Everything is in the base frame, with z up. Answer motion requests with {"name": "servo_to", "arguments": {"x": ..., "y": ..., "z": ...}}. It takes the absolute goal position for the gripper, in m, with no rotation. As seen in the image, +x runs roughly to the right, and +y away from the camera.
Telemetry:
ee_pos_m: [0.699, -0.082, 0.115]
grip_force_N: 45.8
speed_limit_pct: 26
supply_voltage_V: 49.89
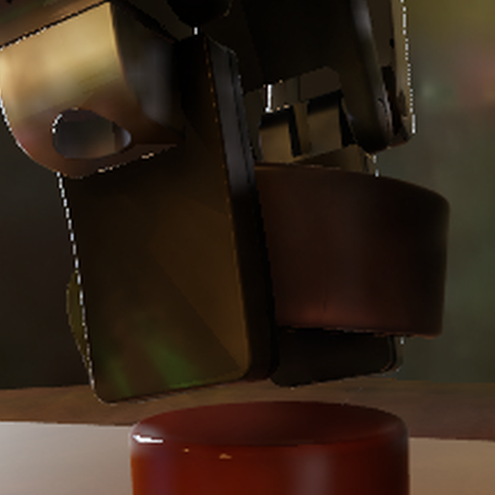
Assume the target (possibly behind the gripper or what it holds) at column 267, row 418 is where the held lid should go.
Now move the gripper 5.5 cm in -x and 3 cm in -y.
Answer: {"name": "servo_to", "arguments": {"x": 0.644, "y": -0.112, "z": 0.115}}
